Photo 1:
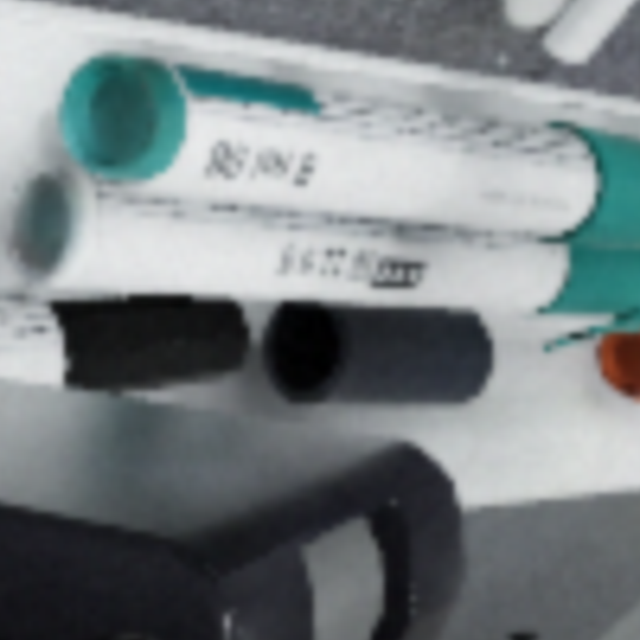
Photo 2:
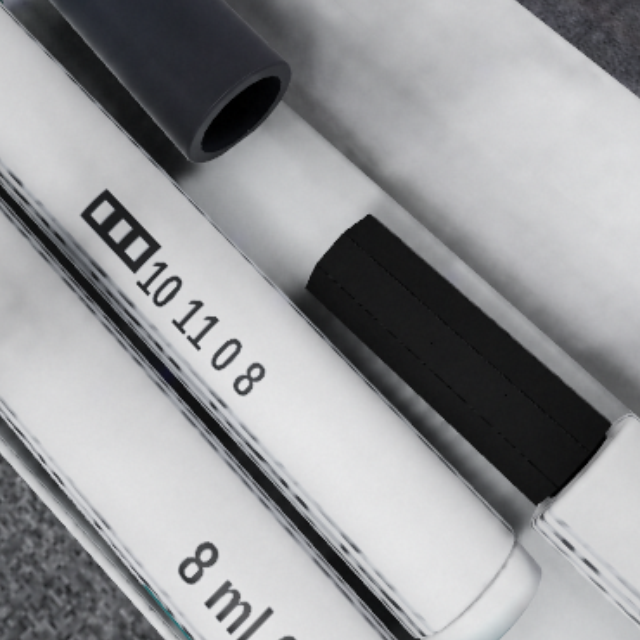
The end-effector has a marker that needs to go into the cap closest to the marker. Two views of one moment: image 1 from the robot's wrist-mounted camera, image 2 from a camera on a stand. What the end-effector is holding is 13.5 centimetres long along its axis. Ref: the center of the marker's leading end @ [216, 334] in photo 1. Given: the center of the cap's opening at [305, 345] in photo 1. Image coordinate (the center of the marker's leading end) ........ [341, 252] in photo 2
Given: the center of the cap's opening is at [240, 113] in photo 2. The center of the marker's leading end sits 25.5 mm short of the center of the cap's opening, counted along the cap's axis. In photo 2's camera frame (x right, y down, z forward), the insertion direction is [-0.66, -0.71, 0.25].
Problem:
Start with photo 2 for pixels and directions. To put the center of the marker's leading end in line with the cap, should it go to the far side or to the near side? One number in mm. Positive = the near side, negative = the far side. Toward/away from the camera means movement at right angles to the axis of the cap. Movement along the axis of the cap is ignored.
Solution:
-4.1
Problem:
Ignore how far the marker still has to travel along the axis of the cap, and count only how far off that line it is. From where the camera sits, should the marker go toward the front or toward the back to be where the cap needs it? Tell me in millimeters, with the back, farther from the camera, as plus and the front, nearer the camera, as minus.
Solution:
+4.1 mm
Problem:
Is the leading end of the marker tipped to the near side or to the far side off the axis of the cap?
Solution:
Far side
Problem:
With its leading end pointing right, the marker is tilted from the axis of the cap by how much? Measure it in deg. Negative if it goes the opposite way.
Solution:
-5
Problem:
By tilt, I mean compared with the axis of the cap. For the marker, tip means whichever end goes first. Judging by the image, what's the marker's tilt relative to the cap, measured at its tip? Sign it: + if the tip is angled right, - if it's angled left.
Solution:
-5°
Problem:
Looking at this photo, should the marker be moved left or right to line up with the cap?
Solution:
It should be moved right.
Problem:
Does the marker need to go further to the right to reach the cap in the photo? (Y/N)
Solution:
Y
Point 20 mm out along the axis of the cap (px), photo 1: [219, 339]
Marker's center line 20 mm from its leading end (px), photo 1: [122, 344]
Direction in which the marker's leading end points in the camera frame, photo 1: [0.68, 0.07, 0.73]
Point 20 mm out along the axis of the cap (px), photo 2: [333, 212]
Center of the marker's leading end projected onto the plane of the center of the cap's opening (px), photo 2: [218, 120]
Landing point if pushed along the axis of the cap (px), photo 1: [328, 342]
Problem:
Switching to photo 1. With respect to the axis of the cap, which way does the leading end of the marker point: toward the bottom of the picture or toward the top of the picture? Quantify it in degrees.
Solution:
7 degrees up
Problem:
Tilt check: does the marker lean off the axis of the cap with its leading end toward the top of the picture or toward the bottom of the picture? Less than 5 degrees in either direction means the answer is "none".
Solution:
Up
